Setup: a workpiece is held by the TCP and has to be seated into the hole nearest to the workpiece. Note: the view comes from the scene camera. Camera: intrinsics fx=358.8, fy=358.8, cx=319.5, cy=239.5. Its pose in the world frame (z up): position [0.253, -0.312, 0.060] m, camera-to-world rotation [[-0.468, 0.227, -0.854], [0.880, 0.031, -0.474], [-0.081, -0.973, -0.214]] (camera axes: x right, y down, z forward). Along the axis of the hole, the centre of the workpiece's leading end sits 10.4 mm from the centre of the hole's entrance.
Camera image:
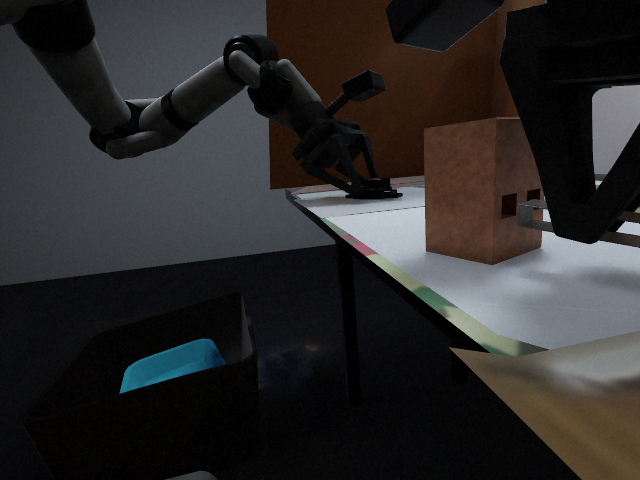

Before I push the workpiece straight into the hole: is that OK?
Not yet. Swing the workpiece's tail end 4° toward the top of the picture, pivoting on its leading end. Twist it 5° clockwise, as seen from its tail end. Shift the workpiece 3 mm toward the top of the picture and 5 mm away from the viewer. Then push it straight in.
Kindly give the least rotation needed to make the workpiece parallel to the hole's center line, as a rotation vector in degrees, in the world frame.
[4, -2, 0]
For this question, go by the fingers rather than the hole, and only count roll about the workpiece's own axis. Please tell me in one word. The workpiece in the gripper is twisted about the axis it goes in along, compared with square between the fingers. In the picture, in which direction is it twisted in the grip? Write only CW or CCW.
CCW
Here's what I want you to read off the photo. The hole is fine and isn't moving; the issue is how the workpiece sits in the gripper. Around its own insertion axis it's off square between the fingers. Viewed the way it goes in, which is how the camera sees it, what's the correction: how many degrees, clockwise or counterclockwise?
7 degrees clockwise
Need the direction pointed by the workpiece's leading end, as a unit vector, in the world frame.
[-0.48, -0.87, 0.08]
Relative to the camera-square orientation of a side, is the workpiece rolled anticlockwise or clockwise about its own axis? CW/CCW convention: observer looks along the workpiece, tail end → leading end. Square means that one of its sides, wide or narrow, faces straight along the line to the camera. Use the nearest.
anticlockwise
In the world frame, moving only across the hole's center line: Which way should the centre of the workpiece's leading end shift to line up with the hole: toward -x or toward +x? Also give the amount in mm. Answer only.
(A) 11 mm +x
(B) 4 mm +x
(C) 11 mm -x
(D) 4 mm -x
D
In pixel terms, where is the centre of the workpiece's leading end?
(525, 212)
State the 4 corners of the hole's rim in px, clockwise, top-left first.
(501, 195), (517, 192), (516, 215), (501, 219)
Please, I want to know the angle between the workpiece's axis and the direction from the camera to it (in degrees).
64
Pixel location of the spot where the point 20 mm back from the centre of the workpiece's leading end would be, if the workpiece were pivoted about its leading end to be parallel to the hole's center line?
(573, 216)
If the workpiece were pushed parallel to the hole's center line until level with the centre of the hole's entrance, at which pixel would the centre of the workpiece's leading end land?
(503, 210)
